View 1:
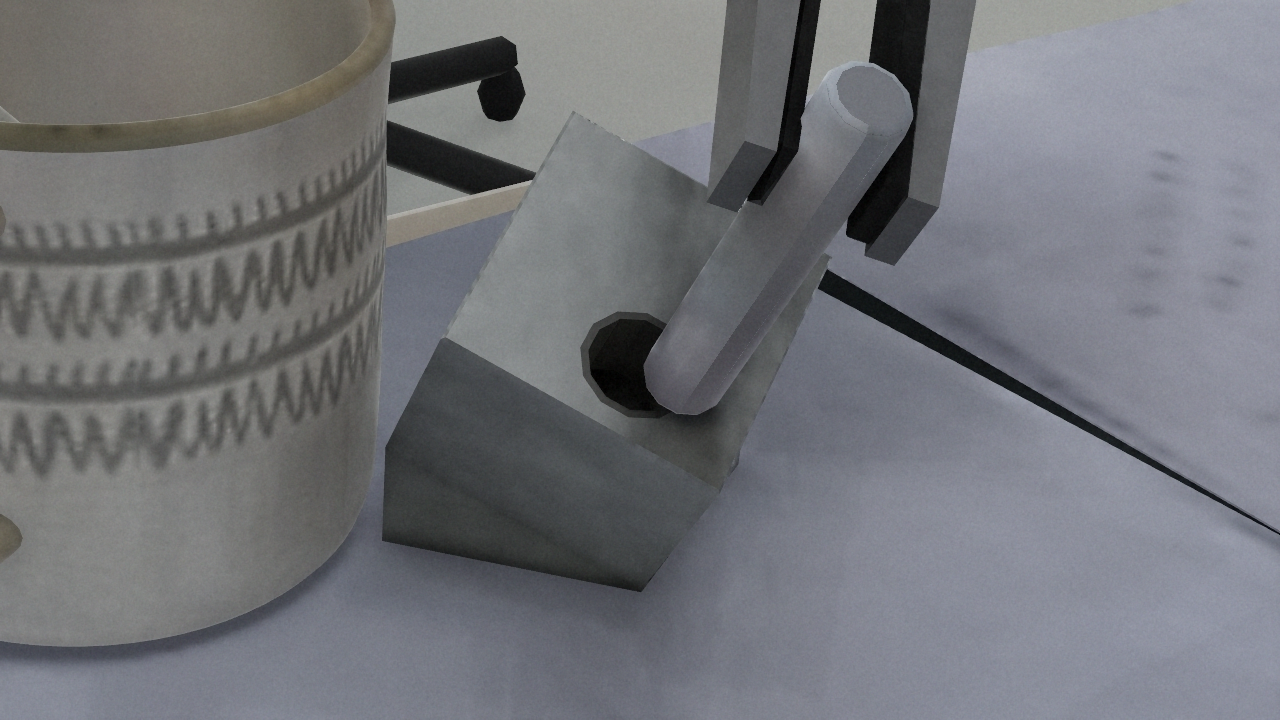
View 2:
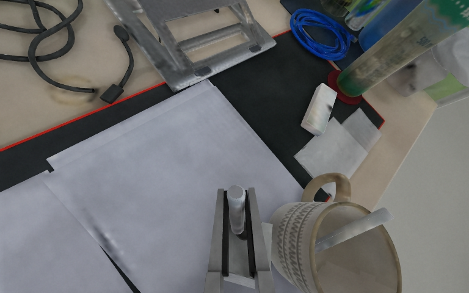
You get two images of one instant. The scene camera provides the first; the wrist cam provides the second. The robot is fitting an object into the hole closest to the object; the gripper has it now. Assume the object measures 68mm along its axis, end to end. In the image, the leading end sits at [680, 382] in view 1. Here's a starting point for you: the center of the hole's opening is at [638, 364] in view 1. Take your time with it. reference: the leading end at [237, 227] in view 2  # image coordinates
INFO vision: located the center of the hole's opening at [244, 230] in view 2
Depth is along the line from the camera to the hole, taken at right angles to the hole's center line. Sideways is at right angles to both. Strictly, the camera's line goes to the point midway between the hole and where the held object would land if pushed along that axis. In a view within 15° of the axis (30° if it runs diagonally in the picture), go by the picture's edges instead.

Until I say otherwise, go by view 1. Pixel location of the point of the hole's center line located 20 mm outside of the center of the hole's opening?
[682, 298]

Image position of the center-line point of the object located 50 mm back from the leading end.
[815, 179]

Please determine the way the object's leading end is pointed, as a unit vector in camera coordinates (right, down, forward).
[-0.32, 0.51, 0.80]

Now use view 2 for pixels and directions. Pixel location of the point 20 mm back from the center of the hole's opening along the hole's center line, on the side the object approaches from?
[244, 220]

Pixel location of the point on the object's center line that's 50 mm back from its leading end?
[236, 204]

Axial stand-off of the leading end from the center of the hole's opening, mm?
2 mm

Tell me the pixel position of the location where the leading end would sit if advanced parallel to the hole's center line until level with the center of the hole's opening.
[237, 228]

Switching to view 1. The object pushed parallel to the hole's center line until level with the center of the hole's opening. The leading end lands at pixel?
[676, 387]

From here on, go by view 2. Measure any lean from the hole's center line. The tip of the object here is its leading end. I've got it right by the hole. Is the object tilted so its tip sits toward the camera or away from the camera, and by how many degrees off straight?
Tip away from the camera, 5°

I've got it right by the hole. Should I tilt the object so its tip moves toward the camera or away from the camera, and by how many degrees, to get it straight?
Tip toward the camera, 5°

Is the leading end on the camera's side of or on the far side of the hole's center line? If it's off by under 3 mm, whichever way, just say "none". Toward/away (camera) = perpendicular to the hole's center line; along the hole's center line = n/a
none

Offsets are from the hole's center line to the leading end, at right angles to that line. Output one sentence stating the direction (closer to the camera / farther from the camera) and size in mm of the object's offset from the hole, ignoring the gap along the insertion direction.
The object is 1 mm farther from the camera.

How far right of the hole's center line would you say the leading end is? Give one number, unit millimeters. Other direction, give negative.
-6

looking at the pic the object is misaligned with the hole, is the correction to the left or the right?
to the right

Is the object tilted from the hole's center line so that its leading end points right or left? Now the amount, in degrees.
0 deg

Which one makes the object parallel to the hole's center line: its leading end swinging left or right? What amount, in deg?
0 deg
